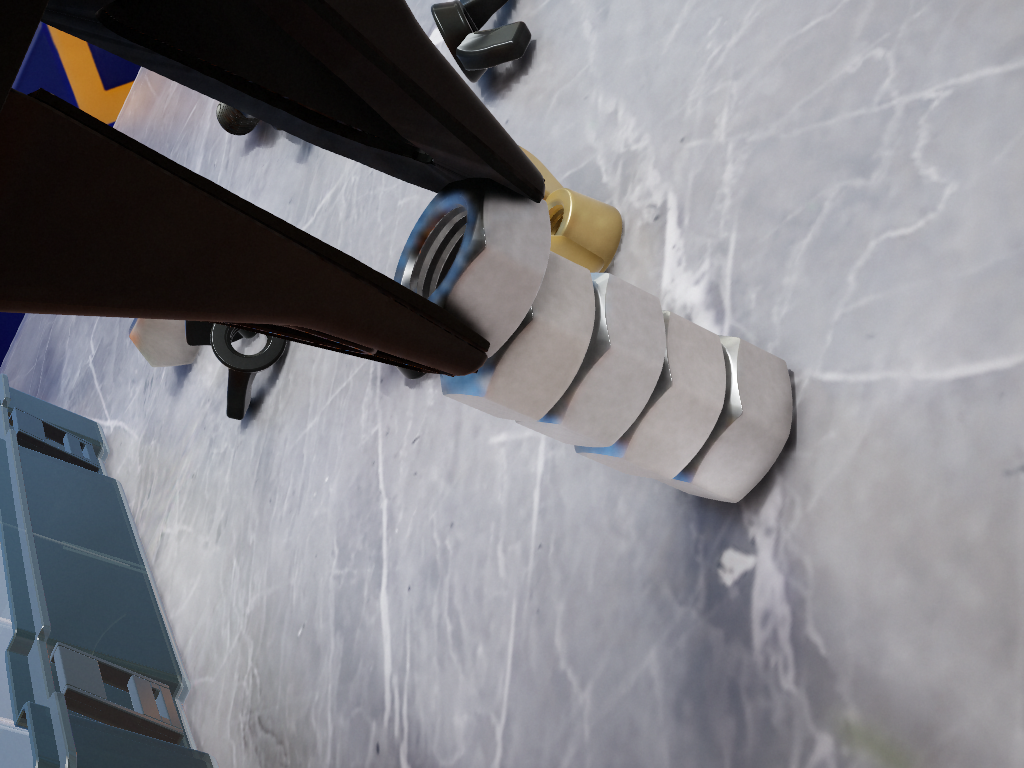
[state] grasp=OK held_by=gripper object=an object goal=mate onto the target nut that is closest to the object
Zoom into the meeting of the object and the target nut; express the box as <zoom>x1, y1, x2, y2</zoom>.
<zoom>300, 10, 730, 440</zoom>
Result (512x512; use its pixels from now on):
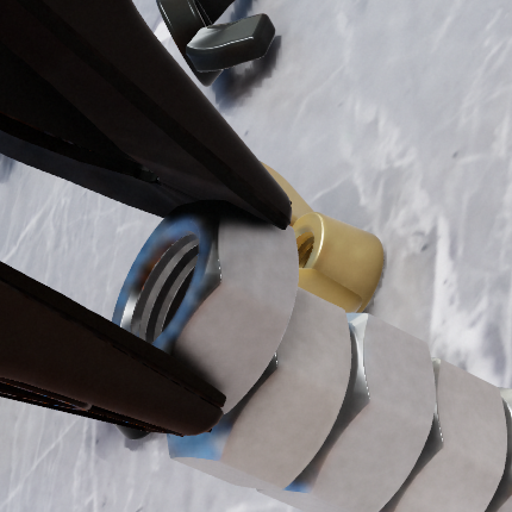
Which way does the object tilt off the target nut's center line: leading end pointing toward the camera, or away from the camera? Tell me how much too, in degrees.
0°
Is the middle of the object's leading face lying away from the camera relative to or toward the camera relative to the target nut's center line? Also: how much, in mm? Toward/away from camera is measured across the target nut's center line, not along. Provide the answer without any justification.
Toward, 5.6 mm
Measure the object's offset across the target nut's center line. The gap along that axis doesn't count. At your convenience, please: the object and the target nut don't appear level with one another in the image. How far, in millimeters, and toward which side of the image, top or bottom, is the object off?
Toward the top, 5.4 mm
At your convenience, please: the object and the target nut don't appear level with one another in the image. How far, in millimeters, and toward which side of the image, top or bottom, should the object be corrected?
Toward the bottom, 5.4 mm
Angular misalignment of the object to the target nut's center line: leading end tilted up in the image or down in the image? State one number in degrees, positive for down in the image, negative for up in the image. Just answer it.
0
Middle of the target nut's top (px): [215, 364]
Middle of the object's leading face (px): [243, 327]
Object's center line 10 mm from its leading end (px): [171, 292]
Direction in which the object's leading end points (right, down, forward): [0.82, 0.37, 0.44]
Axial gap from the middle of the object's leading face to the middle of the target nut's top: 1.3 mm
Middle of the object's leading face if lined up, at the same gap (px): [206, 360]
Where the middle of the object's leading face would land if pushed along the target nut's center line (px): [252, 331]
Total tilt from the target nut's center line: 1°
